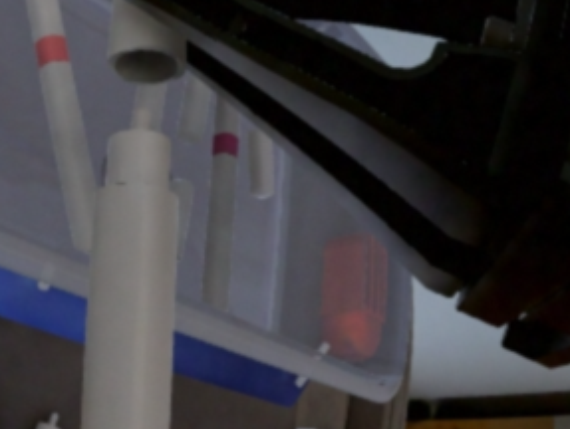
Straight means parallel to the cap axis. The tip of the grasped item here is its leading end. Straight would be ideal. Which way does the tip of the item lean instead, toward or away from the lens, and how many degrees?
Toward the lens, 3°

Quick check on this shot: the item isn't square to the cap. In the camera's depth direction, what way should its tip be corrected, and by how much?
Away from the camera, 3°
